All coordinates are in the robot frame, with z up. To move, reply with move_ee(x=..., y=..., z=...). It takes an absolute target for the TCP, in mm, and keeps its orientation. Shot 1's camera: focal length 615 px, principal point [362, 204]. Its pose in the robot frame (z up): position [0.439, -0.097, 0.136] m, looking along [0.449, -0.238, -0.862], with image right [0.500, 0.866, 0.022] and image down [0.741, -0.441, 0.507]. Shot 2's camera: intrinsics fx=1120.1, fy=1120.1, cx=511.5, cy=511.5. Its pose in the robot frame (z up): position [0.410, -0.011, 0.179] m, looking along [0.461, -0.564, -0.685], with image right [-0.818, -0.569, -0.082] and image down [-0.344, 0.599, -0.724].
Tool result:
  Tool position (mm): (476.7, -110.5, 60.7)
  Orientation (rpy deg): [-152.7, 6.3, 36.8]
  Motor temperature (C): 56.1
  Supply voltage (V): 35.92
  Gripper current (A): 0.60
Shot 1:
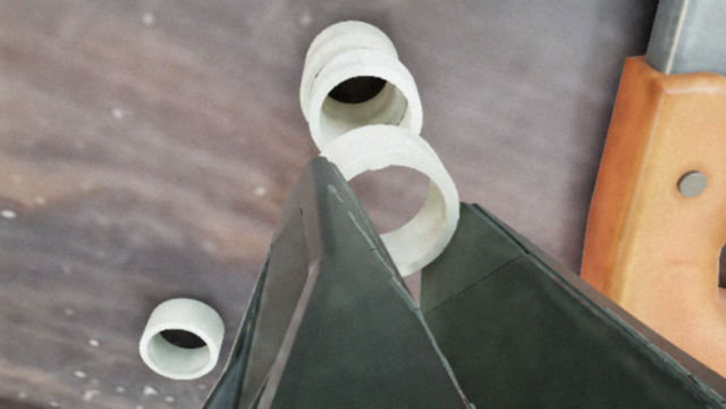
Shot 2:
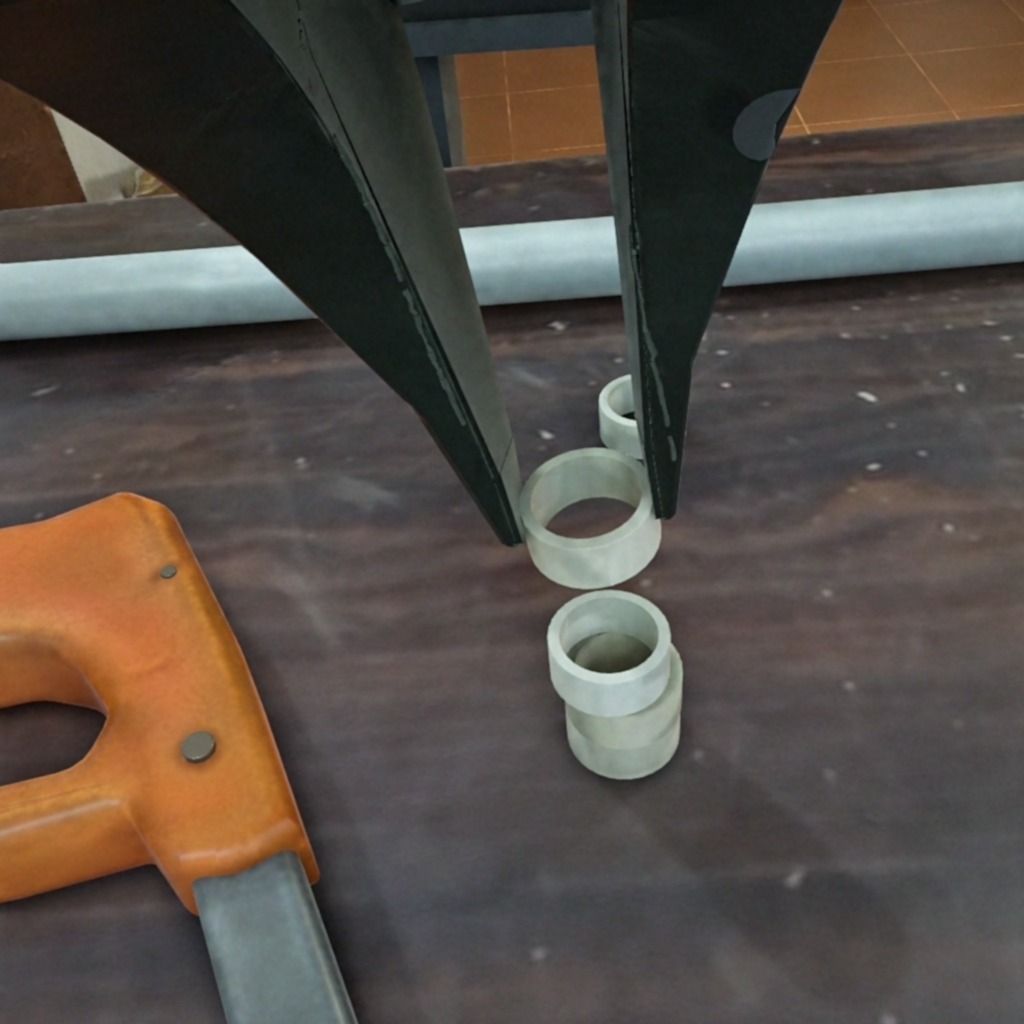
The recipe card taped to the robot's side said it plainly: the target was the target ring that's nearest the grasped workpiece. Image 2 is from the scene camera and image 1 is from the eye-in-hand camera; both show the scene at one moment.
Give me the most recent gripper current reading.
0.60 A

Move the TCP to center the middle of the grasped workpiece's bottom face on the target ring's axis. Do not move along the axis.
move_ee(x=474.7, y=-110.5, z=60.7)

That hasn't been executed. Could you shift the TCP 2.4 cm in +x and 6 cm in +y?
move_ee(x=500.7, y=-50.5, z=60.7)
